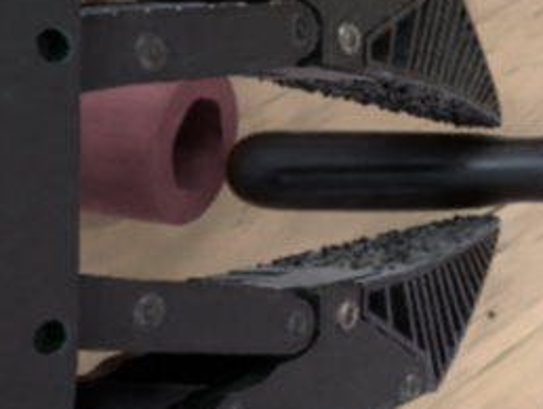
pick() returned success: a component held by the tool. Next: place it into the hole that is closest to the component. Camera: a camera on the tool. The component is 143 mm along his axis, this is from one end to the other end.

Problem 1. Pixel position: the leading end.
(229, 169)

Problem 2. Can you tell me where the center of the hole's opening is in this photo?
(198, 145)

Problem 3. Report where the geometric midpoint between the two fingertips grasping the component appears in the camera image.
(475, 171)

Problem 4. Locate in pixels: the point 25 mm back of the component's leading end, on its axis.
(344, 169)

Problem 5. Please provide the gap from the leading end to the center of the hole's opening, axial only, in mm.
2.8

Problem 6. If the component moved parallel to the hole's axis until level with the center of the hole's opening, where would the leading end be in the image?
(215, 167)

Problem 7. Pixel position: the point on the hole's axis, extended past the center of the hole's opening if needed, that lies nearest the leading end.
(213, 147)

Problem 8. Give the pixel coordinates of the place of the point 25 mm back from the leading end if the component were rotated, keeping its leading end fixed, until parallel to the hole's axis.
(344, 187)

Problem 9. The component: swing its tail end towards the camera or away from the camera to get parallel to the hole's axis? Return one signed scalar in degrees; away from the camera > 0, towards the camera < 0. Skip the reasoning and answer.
3

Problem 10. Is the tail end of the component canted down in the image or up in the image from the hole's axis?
up

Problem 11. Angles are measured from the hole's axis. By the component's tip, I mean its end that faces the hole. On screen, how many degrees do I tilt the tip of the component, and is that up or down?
10°, up

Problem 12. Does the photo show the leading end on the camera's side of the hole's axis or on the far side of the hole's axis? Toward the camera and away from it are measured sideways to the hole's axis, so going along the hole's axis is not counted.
far side

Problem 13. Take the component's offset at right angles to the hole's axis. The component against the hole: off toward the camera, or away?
away
